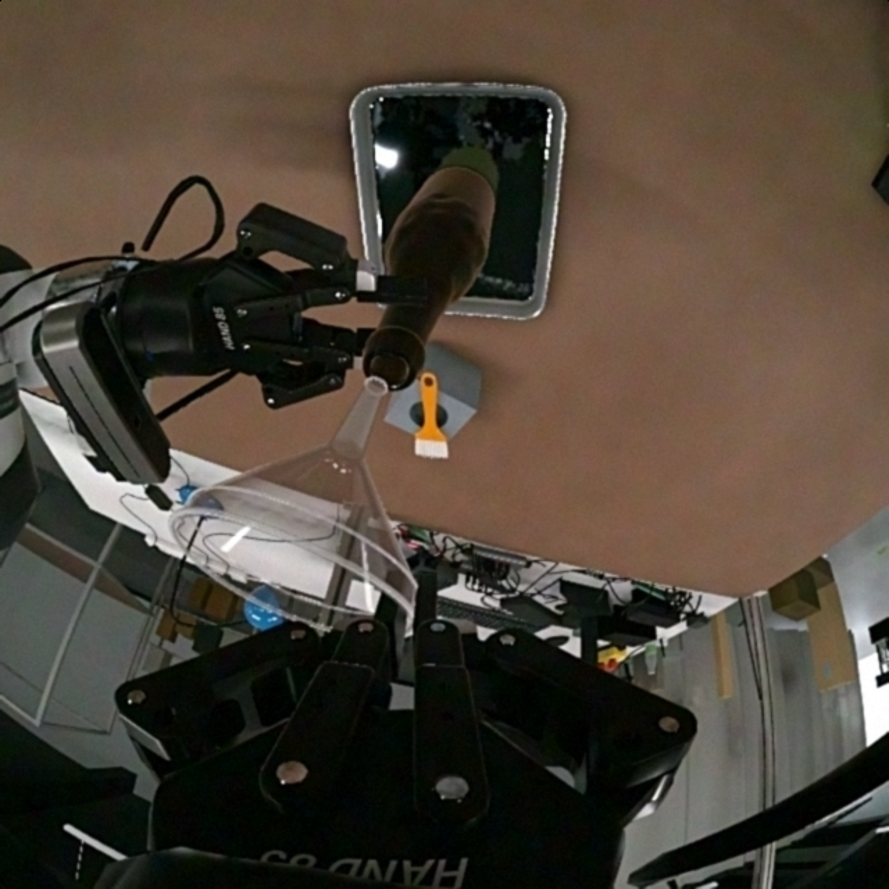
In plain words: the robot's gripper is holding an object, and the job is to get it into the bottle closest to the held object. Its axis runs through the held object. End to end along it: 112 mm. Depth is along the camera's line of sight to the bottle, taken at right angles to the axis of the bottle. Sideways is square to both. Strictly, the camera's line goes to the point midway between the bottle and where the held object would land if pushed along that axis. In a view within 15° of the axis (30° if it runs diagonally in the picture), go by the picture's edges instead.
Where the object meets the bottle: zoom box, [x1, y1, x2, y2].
[300, 320, 440, 460]
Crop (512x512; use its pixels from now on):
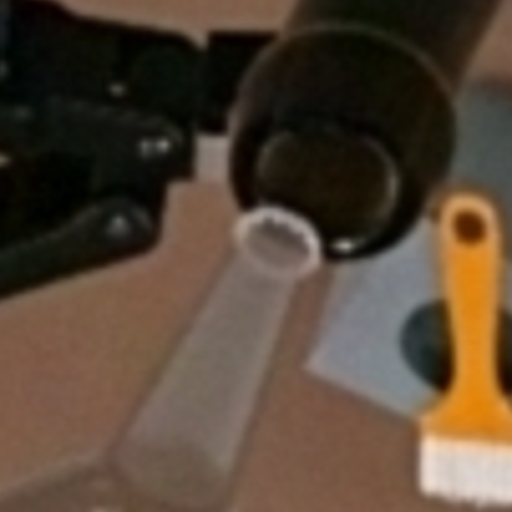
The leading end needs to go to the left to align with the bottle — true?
no
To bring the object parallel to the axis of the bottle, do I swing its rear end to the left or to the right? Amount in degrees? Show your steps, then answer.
Leading end at (279, 240)
30 mm back along its center line: (205, 395)
If it were straight, that would be at (220, 396)
The difference has a component of 14.6 px to the left
At about 7.91 px/mm, that's 14.6 / 7.91 = 1.8 mm
Its rear end leans asin(1.8 / 30) = 3° that way, so its leading end points to the right
=> right, 3 degrees
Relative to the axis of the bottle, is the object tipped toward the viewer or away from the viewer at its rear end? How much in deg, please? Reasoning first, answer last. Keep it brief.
Leading end at (279, 240)
30 mm back along its center line: (205, 395)
If it were straight, that would be at (220, 396)
The difference has a component of 4.1 px away from the viewer
At about 5.1 px/mm, that's 4.1 / 5.1 = 0.8 mm
Its rear end leans asin(0.8 / 30) = 2° that way, so its leading end points toward the viewer
=> away, 2 degrees
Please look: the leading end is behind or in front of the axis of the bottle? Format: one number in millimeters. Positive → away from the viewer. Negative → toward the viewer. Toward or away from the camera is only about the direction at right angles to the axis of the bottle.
5.0
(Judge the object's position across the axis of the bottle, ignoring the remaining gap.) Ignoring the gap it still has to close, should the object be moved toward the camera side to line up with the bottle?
Yes
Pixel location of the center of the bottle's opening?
(323, 187)
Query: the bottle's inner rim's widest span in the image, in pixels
143 px
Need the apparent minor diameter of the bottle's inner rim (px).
107 px
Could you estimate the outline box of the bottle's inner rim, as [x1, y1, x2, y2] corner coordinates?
[255, 130, 394, 241]
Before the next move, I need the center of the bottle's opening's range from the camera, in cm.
22.2 cm
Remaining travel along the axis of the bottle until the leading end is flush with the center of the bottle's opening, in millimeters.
7.9 mm
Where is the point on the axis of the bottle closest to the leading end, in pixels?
(310, 223)
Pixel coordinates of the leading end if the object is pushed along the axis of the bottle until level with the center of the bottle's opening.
(293, 204)
